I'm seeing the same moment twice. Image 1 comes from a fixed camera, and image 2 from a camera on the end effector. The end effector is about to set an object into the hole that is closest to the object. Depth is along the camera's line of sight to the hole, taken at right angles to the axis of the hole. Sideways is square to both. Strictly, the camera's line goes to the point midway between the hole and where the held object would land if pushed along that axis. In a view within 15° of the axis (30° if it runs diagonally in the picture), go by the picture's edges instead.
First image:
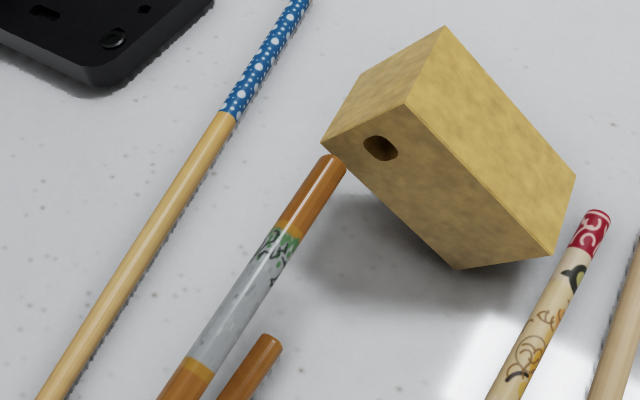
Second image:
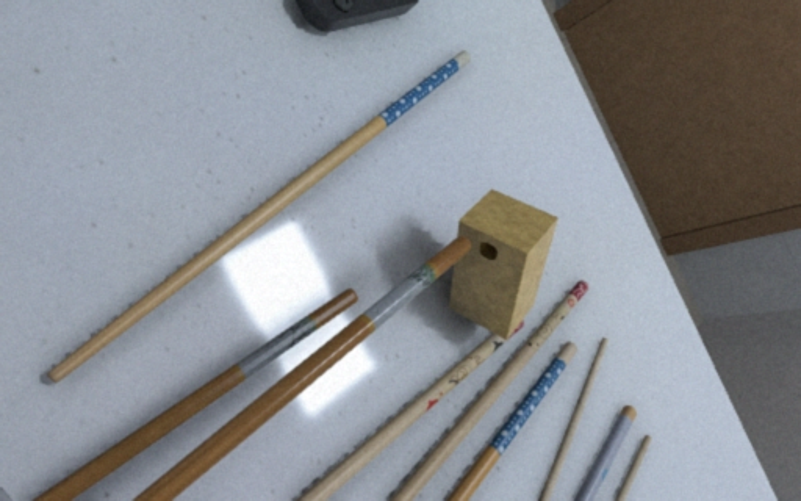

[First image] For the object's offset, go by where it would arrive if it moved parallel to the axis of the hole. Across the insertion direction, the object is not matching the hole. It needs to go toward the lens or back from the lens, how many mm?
Toward the lens, 4.6 mm.

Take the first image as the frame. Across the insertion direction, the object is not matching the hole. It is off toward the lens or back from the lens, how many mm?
Back from the lens, 4.6 mm.

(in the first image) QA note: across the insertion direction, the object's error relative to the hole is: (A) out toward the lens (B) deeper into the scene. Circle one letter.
B

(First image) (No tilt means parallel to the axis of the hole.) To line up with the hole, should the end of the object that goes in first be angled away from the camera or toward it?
away

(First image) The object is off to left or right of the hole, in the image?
Left

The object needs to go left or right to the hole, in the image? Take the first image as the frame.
Right

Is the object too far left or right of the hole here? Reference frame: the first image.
left

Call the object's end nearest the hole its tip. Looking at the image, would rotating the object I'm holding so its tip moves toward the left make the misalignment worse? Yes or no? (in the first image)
No

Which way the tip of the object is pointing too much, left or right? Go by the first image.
It points too much to the right.

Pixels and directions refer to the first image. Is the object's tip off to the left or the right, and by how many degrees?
The right, 3°
